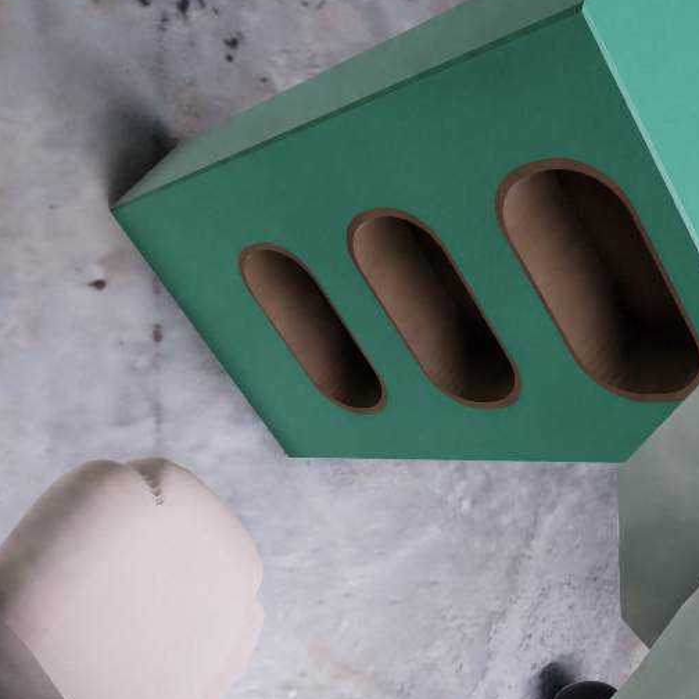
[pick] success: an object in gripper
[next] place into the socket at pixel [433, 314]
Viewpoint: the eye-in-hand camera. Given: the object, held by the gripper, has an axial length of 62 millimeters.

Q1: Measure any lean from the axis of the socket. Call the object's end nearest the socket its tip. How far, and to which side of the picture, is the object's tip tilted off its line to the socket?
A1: 6° to the left
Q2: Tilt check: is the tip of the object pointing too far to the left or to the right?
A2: left
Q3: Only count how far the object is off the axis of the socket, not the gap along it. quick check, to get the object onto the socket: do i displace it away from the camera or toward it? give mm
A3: away from the camera, 14.6 mm
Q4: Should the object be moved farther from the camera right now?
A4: Yes
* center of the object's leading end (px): (207, 496)
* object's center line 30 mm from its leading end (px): (94, 649)
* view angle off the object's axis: 69°
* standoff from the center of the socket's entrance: 61.2 mm
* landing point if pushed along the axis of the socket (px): (438, 247)
